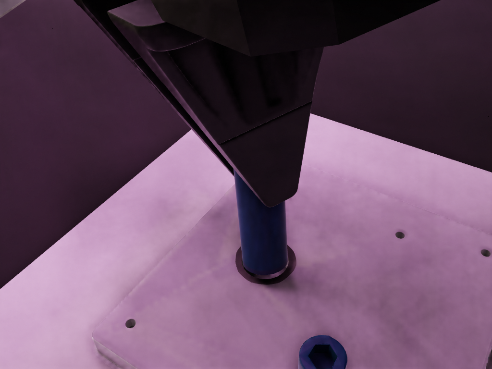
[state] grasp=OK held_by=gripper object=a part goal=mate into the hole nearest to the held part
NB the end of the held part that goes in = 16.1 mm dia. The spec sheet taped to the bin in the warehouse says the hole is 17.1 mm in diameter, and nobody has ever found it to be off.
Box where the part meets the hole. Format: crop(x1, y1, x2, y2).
crop(160, 150, 320, 310)
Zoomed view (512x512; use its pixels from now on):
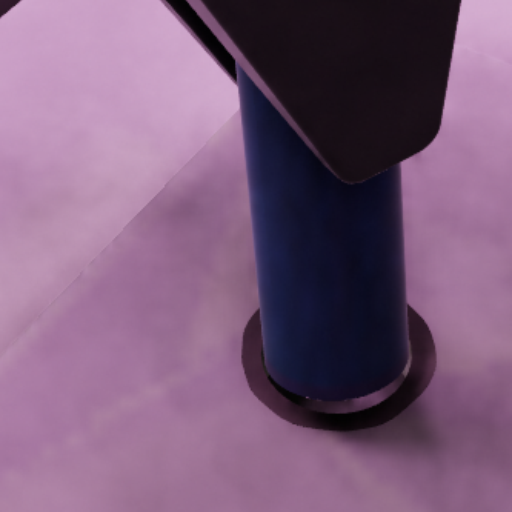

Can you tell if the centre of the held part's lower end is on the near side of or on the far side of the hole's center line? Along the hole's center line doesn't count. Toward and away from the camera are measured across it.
near side

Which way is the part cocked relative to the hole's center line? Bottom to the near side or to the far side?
near side

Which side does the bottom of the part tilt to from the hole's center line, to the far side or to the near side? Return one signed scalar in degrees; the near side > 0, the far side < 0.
14

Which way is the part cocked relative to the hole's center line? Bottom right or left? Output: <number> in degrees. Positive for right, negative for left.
3

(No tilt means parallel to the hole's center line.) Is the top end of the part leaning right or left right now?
Left

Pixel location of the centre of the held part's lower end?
(336, 357)

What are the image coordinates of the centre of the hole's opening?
(336, 351)

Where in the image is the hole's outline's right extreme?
(412, 351)

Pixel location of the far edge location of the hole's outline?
(336, 293)

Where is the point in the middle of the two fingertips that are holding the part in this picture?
(322, 116)

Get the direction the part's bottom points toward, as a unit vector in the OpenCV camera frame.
[0.08, 0.88, 0.47]

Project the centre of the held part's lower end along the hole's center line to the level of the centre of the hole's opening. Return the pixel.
(337, 372)

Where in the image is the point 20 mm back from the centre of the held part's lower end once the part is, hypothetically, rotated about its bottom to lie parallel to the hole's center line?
(336, 235)
